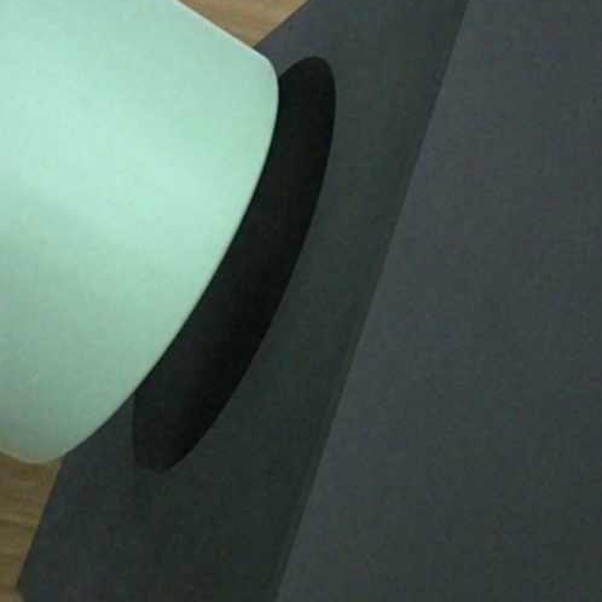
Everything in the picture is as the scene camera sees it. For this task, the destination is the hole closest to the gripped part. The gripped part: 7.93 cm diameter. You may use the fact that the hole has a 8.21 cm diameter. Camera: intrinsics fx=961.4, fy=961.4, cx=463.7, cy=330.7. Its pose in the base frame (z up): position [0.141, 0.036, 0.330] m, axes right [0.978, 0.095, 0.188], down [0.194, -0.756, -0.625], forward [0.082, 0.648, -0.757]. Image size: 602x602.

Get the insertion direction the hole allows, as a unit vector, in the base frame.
[0.90, 0.13, -0.42]
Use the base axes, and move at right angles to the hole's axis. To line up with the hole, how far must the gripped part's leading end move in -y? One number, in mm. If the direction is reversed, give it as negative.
-6
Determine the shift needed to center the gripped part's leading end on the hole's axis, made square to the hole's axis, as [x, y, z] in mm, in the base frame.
[-1.3, 6.3, -0.9]
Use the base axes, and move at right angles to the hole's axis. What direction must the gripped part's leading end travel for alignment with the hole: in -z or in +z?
-z
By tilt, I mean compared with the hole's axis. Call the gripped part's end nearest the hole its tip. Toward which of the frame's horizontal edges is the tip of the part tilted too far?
Toward the bottom edge
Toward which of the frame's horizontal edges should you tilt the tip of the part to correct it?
Toward the top edge
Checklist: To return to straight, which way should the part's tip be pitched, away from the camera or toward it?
The tip should be pitched 5.8° toward the camera.
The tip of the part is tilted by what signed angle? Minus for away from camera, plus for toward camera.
-5.8°
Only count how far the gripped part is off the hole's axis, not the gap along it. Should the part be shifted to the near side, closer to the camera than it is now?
No
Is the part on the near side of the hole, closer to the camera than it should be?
Yes
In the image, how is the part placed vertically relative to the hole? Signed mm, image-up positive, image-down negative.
-4 mm
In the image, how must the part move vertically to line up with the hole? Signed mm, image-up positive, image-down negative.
+4 mm
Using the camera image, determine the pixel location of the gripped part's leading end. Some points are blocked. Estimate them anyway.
x=138, y=249
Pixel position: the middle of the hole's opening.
x=223, y=259
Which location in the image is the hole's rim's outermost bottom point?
x=137, y=468
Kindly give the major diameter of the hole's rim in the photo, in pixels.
451 px
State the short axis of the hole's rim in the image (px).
115 px
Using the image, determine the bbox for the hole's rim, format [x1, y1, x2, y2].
[131, 56, 335, 474]
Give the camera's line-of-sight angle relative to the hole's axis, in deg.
76.2 degrees
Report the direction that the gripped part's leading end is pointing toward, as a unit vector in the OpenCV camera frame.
[0.71, 0.44, 0.55]
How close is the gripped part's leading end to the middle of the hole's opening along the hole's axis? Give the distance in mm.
15 mm
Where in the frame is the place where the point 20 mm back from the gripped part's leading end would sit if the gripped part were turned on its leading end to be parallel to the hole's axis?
x=18, y=201
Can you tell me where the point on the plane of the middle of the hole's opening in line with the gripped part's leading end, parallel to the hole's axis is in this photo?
x=221, y=282
